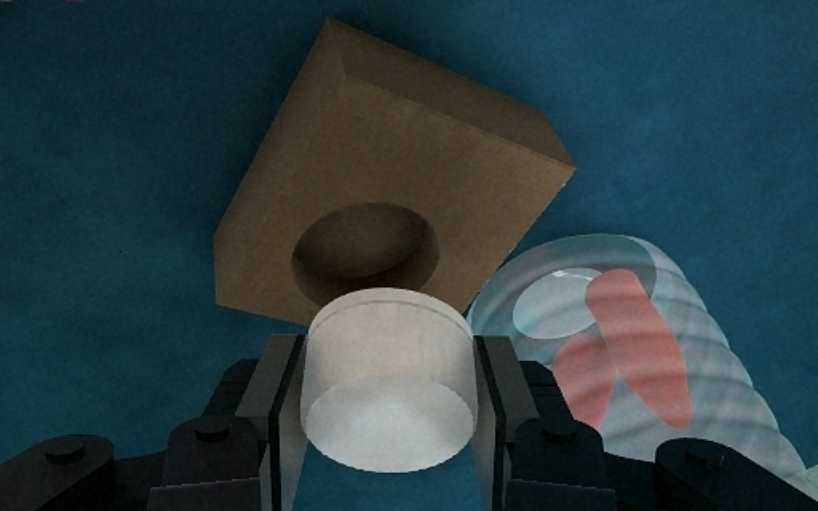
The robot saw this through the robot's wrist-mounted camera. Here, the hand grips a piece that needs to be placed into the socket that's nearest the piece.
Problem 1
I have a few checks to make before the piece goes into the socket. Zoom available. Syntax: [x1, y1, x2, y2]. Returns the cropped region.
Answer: [230, 30, 650, 450]
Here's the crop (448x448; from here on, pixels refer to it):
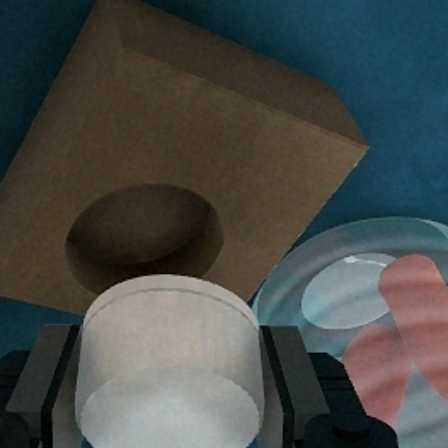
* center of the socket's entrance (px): (145, 245)
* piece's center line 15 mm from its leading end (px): (170, 397)
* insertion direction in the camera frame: [-0.20, -0.66, 0.72]
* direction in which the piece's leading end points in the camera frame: [-0.01, -0.67, 0.74]
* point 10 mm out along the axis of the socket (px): (154, 278)
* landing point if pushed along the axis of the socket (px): (146, 237)
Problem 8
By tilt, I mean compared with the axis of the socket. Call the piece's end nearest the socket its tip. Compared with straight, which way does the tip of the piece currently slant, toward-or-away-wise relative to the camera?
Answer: Away from the camera
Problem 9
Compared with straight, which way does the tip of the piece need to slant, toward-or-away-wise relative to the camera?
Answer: Toward the camera
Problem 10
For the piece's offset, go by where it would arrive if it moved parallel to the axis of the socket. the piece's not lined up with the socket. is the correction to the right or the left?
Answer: to the left
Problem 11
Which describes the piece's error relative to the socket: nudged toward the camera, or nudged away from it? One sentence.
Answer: It's nudged toward the camera.
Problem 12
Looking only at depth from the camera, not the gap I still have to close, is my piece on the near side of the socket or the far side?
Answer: It's on the near side.
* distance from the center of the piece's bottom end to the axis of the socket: 0.0022 m
